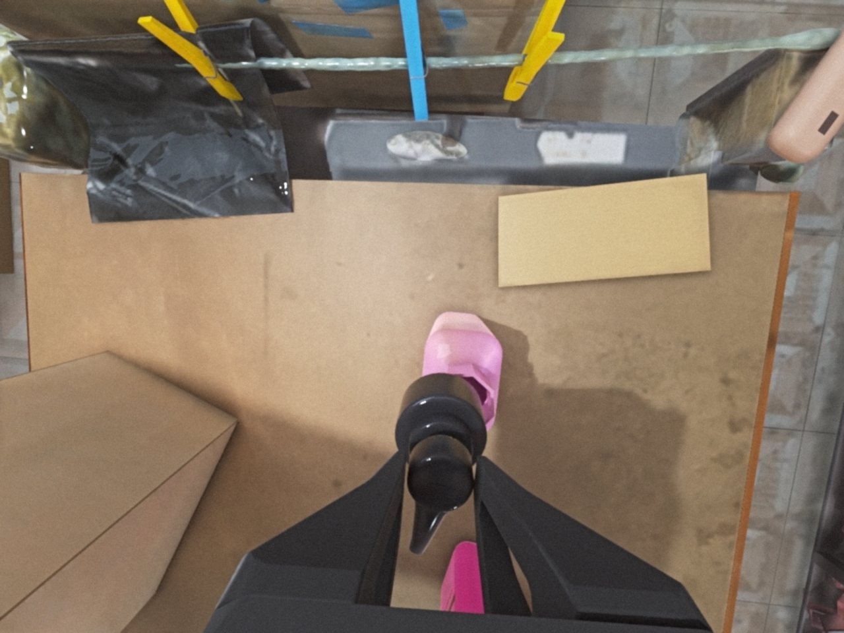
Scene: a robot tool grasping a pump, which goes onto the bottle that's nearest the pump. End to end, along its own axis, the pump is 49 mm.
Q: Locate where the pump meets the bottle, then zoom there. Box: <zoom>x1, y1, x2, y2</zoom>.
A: <zoom>350, 310, 530, 490</zoom>
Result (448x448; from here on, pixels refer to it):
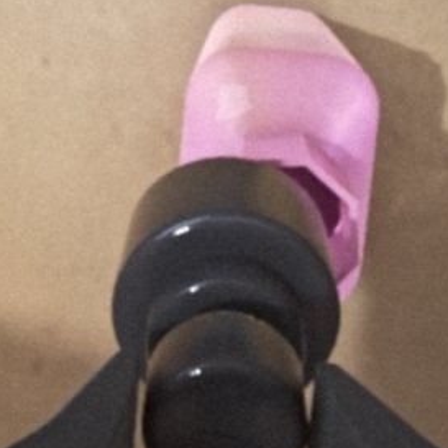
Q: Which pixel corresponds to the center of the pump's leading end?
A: (225, 251)
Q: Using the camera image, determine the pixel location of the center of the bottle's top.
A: (279, 235)
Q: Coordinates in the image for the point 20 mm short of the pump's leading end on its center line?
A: (225, 312)
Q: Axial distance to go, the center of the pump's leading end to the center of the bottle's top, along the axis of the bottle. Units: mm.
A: 4.2 mm
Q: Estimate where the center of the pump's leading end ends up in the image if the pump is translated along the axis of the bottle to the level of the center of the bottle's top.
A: (226, 243)
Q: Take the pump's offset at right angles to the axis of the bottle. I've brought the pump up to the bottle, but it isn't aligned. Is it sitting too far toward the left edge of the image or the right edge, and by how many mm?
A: The left edge, 9.4 mm
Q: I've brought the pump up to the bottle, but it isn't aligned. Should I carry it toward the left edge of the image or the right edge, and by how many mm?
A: The right edge, 9.4 mm
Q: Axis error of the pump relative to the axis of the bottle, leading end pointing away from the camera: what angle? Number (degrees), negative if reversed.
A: -7.4
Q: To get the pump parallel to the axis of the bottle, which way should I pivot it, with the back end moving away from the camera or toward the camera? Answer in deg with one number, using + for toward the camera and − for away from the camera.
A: 7.4
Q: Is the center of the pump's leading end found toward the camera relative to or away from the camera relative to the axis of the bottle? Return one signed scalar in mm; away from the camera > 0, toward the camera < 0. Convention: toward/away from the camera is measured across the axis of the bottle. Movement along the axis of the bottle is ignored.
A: 1.3
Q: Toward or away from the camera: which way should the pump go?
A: Toward the camera
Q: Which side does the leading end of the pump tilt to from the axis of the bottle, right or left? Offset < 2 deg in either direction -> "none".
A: none
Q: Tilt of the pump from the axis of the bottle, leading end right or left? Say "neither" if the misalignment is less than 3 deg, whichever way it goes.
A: neither
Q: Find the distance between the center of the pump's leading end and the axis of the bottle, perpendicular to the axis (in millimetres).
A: 9.5 mm
